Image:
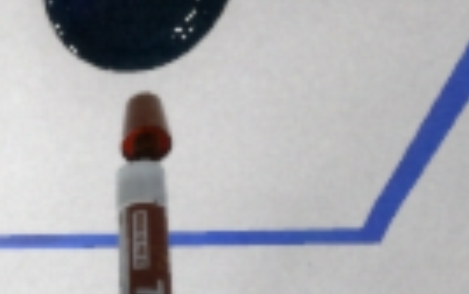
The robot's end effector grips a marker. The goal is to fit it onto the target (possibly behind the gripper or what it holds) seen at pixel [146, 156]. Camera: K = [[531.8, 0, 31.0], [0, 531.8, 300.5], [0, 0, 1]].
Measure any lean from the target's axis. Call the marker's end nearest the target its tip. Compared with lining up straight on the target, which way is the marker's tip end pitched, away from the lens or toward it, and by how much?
Toward the lens, 14°
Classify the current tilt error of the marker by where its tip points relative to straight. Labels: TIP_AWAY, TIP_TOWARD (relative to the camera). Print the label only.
TIP_TOWARD
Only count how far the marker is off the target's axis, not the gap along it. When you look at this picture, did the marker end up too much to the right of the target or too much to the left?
left
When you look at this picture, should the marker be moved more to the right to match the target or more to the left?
right
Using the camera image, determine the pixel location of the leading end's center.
[140, 173]
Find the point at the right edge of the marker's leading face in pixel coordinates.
[165, 171]
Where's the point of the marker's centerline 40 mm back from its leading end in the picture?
[144, 275]
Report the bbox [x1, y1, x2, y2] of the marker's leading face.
[116, 159, 165, 186]
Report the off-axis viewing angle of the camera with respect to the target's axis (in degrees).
42°
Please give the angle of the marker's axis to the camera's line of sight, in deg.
57°
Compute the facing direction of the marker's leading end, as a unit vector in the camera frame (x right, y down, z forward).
[0.03, -0.94, 0.33]
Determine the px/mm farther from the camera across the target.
2.1
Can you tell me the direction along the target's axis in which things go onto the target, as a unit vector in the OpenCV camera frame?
[0.07, -0.83, 0.55]
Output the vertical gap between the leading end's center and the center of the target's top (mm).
6.0 mm
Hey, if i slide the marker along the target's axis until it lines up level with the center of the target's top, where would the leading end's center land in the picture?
[139, 162]
